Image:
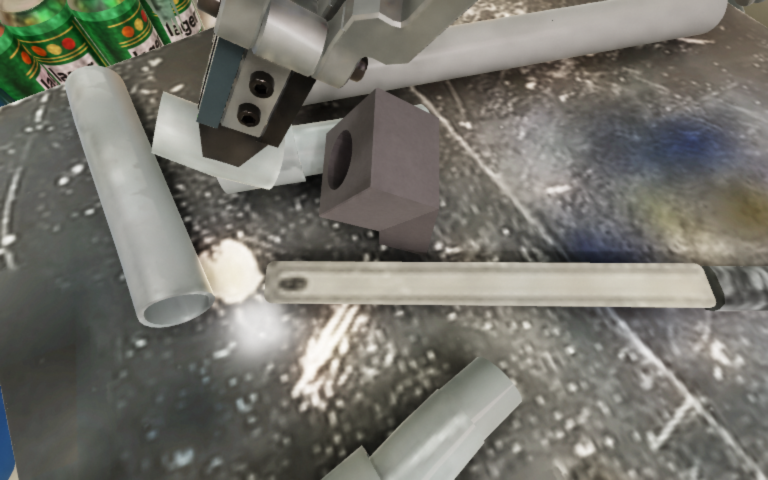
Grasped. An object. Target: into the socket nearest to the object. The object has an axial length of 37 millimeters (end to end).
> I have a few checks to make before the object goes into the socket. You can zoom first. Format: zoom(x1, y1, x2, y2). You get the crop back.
zoom(100, 20, 430, 350)
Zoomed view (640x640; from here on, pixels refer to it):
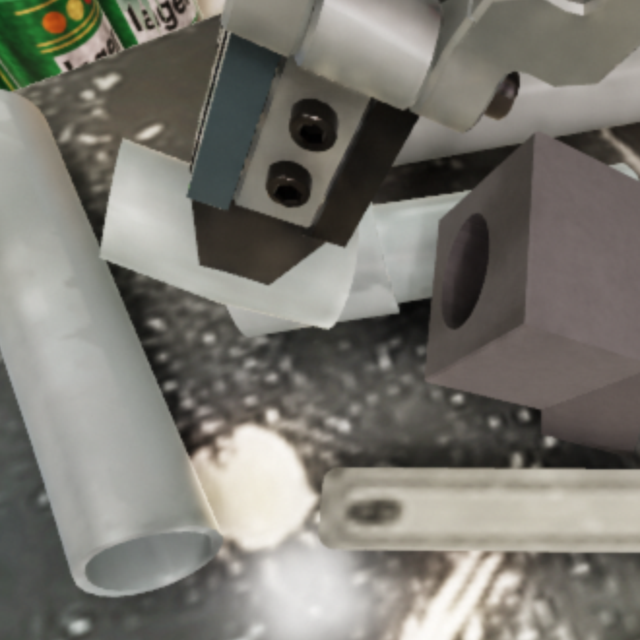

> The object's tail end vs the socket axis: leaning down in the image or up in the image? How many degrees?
up, 1°

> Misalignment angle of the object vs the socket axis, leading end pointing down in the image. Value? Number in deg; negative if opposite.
1

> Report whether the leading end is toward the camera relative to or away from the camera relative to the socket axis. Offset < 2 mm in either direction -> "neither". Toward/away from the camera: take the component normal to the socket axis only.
away
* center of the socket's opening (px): (464, 271)
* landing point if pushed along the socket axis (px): (445, 305)
